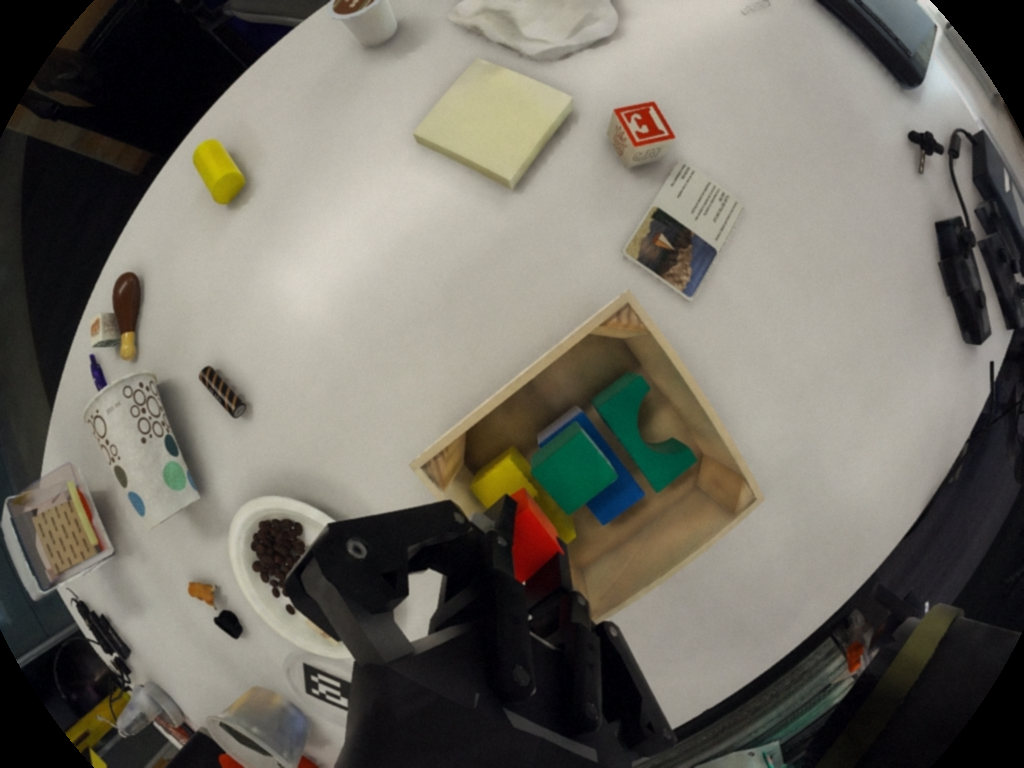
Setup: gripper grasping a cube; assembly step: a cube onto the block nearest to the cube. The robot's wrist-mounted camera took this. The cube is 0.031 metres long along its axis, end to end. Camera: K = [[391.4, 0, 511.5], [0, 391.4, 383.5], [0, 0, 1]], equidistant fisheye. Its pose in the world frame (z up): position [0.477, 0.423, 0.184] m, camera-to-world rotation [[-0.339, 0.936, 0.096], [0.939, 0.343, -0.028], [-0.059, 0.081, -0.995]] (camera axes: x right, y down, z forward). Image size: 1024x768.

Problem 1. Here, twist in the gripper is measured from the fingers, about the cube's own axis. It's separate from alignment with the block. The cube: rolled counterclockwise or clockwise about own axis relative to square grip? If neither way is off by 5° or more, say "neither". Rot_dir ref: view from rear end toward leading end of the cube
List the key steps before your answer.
Across its leading end, its midline runs from (494,537) to (540,507)
Square in the fingers, that would run from (498,541) to (536,503)
So it's rolled about 12° clockwise
Final answer: Clockwise
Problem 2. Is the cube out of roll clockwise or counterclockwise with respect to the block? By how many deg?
4° clockwise
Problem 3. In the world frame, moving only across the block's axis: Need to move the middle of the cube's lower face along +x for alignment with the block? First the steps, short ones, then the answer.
Move right ≈ 3.0 mm, along [-0.27, 0.96, 0.00]
Move to the far side ≈ 2.5 mm, along [0.96, 0.27, 0.00]
x: 3.0 × -0.27 + 2.5 × 0.96 = 1.6 mm
Final answer: Yes
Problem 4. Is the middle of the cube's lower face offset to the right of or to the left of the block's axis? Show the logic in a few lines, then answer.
Leading end at (517,522), block at (523,514)
Gap along the axis ≈ 17.8 mm
Pushed straight on, it lands at (518,509)
Its miss has a component of 5.5 px left
Scale that way ≈ 1.82 px/mm
Offset = 5.5 / 1.82 = 3.0 mm
Final answer: Left
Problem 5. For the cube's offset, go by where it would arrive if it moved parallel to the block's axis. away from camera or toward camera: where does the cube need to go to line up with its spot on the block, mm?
away from camera, 2.5 mm
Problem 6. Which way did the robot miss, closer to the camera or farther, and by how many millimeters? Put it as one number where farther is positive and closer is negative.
-2.5 mm
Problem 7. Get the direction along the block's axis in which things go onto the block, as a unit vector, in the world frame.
[0.00, 0.00, -1.00]
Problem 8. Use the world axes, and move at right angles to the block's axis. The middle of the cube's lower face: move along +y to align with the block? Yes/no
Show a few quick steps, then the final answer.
Move right ≈ 3.0 mm, along [-0.27, 0.96, 0.00]
Move to the far side ≈ 2.5 mm, along [0.96, 0.27, 0.00]
y: 3.0 × 0.96 + 2.5 × 0.27 = 3.6 mm
Final answer: Yes
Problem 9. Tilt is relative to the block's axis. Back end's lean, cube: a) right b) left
a
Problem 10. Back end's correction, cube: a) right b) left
b
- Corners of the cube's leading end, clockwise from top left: (477,516), (523,485), (556,528), (510,557)
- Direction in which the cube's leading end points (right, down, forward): [-0.05, -0.06, 1.00]
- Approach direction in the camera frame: [0.06, -0.08, 1.00]
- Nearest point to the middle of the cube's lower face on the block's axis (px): (522,527)
